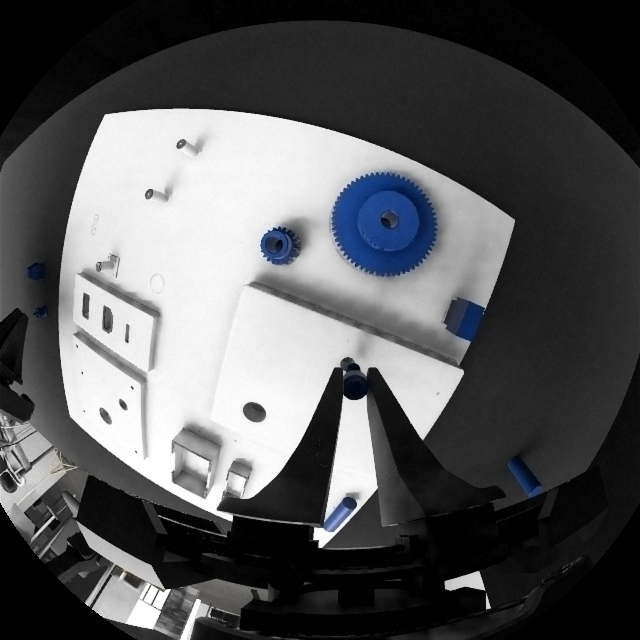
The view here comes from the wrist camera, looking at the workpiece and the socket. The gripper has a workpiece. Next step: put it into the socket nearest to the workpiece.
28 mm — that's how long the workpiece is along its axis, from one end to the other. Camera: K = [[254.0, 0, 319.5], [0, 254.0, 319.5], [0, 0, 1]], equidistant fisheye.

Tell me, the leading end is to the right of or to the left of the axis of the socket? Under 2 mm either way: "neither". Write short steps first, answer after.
Leading end at [353, 369], socket at [347, 364]
Gap along the axis ≈ 7.7 mm
Pushed straight in, it lands at [352, 364]
Its miss has a component of 4.6 px right
Scale that way ≈ 1.68 px/mm
Offset = 4.6 / 1.68 = 2.7 mm
Final answer: Right
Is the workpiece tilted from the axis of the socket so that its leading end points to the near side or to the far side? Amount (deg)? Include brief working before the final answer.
If it were straight, the workpiece would be seen about 24° from end-on
It's seen about 18° from end-on
Its tail end leans 24 - 18 = 6° to the near side, so its leading end points to the far side
Final answer: Far side, 6°
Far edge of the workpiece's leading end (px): [353, 376]
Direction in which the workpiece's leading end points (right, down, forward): [0.09, -0.12, 0.99]
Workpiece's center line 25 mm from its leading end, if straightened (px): [355, 390]
